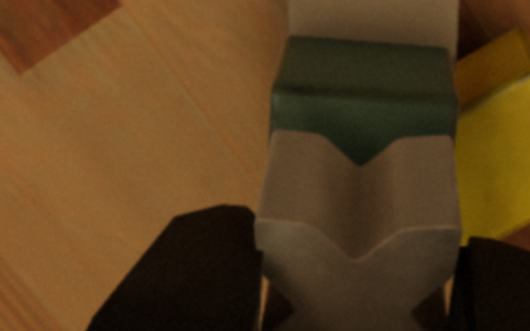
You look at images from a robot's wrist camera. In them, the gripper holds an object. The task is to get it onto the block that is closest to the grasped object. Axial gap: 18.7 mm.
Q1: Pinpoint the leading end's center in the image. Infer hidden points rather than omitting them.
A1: x=359, y=210

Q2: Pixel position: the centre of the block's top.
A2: x=358, y=181

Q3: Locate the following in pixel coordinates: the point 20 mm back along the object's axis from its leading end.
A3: x=355, y=290

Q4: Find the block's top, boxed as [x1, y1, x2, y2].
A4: [260, 83, 461, 274]

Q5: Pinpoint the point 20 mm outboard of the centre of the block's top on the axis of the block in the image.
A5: x=356, y=237

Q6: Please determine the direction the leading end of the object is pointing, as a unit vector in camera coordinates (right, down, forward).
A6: [0.04, -0.44, 0.90]

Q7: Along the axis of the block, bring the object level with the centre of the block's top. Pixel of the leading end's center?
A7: x=360, y=160

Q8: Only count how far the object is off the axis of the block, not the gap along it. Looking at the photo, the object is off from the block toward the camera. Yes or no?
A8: Yes

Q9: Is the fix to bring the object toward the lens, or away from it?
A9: Away from the lens, 3.5 mm.

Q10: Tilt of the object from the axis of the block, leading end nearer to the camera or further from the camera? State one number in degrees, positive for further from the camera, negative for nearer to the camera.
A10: -6

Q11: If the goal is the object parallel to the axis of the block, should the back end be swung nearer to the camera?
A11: yes

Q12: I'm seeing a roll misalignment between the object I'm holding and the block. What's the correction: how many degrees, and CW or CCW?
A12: 3° CW

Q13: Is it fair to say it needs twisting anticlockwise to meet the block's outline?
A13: No
